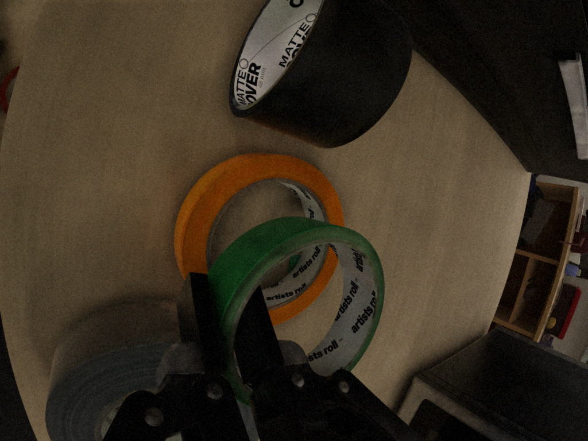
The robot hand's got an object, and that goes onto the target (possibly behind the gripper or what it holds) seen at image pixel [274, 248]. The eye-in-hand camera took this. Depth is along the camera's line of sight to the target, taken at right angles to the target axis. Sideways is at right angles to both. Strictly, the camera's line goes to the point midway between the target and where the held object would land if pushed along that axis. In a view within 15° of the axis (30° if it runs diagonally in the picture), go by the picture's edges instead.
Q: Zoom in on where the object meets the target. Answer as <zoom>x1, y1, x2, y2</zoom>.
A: <zoom>20, 60, 380, 420</zoom>
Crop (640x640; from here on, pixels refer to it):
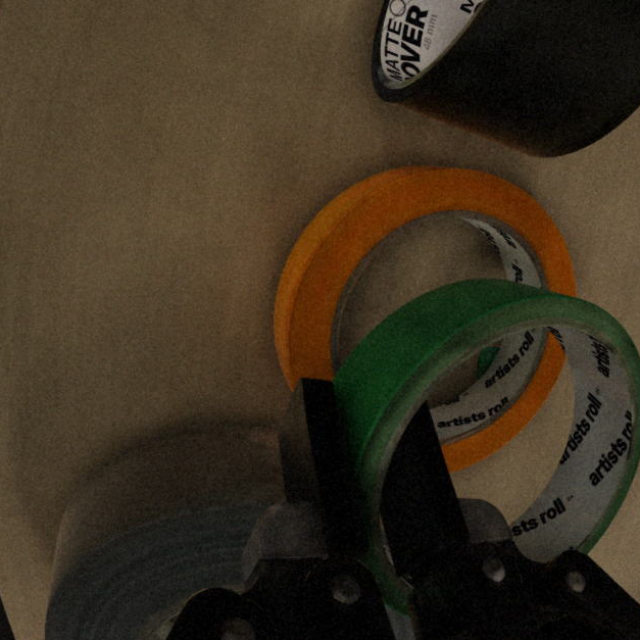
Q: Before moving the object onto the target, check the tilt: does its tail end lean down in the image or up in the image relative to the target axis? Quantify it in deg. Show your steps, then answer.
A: Leading end at [470, 440]
20 mm back along its center line: [513, 471]
If it were straight, that would be at [510, 475]
The difference has a component of 4.7 px up in the image
At about 3.97 px/mm, that's 4.7 / 3.97 = 1.2 mm
Its tail end leans asin(1.2 / 20) = 3° that way, so its leading end points down in the image
Answer: Up, 3 deg
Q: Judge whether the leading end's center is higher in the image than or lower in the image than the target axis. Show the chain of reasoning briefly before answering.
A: Leading end at [470, 440], target at [451, 335]
Gap along the axis ≈ 33.3 mm
Pushed straight on, it lands at [419, 394]
Its miss has a component of 66.9 px down in the image
Scale that way ≈ 3.05 px/mm
Offset = 66.9 / 3.05 = 21.9 mm
Answer: Lower
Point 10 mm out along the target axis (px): [466, 344]
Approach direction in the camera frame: [-0.53, -0.22, 0.82]
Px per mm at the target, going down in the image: 3.1
